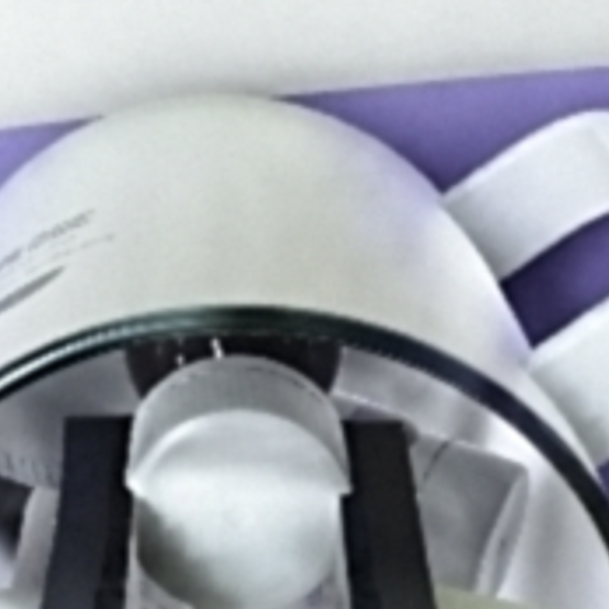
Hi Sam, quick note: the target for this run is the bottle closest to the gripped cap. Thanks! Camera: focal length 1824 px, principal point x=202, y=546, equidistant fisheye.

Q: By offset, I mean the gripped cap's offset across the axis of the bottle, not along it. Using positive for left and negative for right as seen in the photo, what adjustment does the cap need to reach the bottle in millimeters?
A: -0.6 mm
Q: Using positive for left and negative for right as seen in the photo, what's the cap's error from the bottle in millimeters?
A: +0.6 mm
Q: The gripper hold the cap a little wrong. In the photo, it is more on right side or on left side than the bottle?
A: Left side
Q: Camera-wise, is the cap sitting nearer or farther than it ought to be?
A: farther
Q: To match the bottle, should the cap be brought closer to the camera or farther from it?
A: Closer
